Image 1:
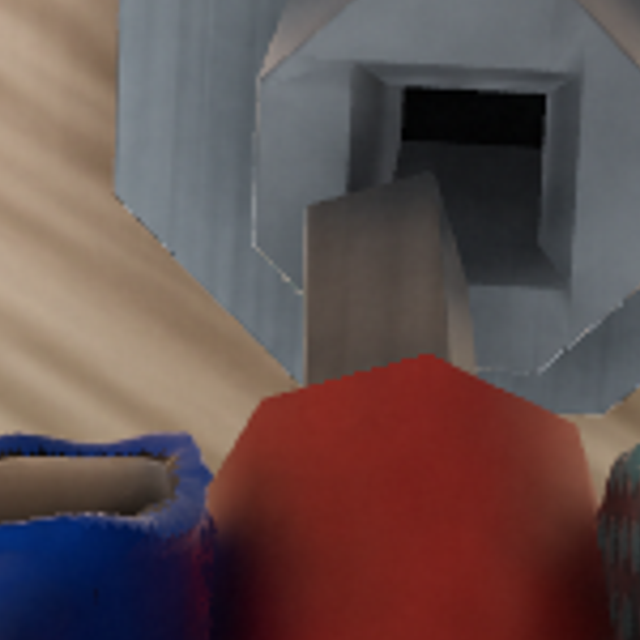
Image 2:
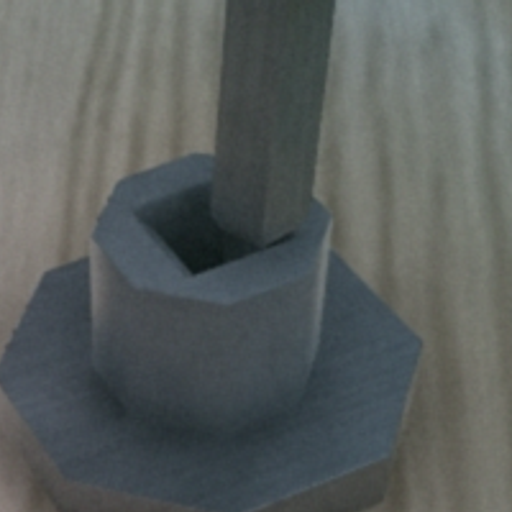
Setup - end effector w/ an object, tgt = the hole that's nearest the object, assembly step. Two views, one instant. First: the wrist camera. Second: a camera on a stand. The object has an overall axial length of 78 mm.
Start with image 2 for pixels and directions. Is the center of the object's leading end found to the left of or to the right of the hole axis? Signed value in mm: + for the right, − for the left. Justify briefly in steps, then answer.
Leading end at [258, 228], hole at [210, 223]
Gap along the axis ≈ 1.0 mm
Pushed straight in, it lands at [258, 235]
Its miss has a component of 48.1 px to the right
Scale that way ≈ 9.52 px/mm
Offset = 48.1 / 9.52 = 5.1 mm
=> 5.1
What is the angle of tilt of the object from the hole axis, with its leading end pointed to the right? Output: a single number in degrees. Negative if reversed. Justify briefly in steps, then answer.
Leading end at [258, 228]
20 mm back along its center line: [275, 56]
If it were straight, that would be at [269, 69]
The difference has a component of 5.2 px to the right
At about 10.46 px/mm, that's 5.2 / 10.46 = 0.5 mm
Its rear end leans asin(0.5 / 20) = 1° that way, so its leading end points to the left
=> -1
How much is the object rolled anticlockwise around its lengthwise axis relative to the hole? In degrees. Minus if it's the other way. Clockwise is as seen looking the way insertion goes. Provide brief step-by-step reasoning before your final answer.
Across its leading end, its midline runs from [232, 215] to [285, 241]
Matched to the hole, that would run from [240, 212] to [276, 244]
So it's rolled about 18° anticlockwise
=> 18
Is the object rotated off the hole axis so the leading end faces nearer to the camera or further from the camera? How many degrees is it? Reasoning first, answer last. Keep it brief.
Leading end at [258, 228]
20 mm back along its center line: [275, 56]
If it were straight, that would be at [269, 69]
The difference has a component of 14.8 px further from the camera
At about 5.92 px/mm, that's 14.8 / 5.92 = 2.5 mm
Its rear end leans asin(2.5 / 20) = 7° that way, so its leading end points nearer to the camera
=> nearer, 7°
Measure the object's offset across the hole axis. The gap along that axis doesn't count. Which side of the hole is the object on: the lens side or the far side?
the lens side
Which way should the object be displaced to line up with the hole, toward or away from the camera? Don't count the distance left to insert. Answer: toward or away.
away
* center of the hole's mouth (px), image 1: [462, 175]
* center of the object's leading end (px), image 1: [385, 231]
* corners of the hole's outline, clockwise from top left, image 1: [362, 69], [572, 81], [561, 280], [353, 268]
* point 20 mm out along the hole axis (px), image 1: [445, 301]
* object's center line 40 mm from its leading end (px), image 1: [404, 609]
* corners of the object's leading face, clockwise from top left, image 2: [210, 228], [254, 202], [307, 227], [262, 254]
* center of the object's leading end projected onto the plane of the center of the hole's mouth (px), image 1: [387, 226]
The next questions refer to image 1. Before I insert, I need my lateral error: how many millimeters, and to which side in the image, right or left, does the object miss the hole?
3.8 mm, left
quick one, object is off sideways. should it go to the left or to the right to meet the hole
to the right
